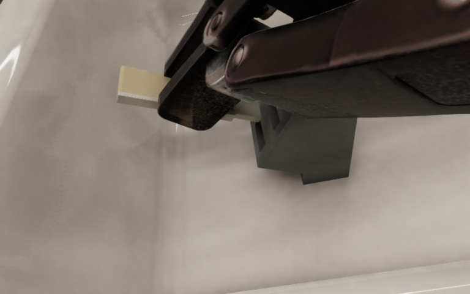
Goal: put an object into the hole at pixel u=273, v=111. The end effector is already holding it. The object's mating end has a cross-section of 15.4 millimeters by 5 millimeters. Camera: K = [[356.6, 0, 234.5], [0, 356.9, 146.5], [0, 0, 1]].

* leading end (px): (258, 108)
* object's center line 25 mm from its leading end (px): (200, 98)
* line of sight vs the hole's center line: 66°
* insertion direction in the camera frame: [0.94, 0.14, 0.32]
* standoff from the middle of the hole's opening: 4 mm
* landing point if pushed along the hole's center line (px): (268, 110)
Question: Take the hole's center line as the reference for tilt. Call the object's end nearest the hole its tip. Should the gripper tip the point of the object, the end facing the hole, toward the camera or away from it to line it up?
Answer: Toward the camera
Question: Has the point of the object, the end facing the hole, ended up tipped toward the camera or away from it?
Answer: Away from it
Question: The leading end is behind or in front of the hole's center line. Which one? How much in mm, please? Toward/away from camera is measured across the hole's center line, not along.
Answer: 5 mm behind
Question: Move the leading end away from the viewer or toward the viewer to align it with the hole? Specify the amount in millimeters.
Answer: 5 mm toward
